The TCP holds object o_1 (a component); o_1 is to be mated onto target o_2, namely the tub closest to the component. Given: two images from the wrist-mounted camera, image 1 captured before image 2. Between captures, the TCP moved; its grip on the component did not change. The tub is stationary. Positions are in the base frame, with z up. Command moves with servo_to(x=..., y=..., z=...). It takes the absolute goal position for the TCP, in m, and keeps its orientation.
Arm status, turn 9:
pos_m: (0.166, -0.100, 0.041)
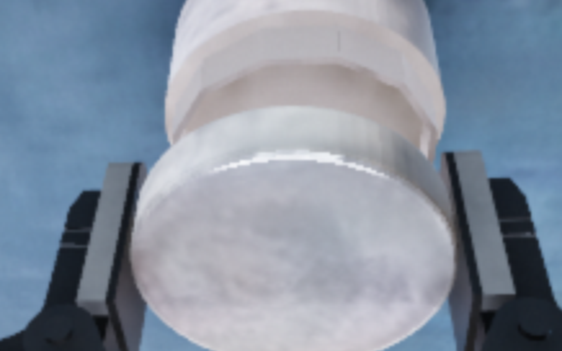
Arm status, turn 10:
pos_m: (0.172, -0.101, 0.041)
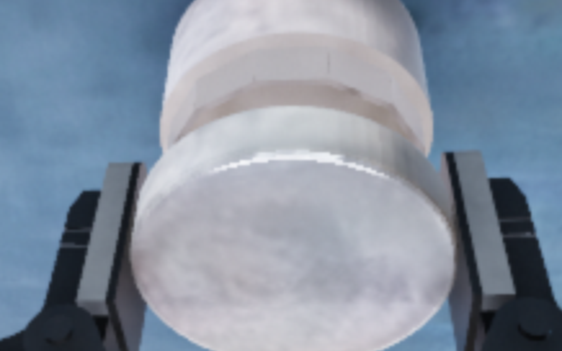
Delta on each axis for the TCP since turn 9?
(0.006, -0.001, 0.000)
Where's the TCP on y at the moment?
-0.101
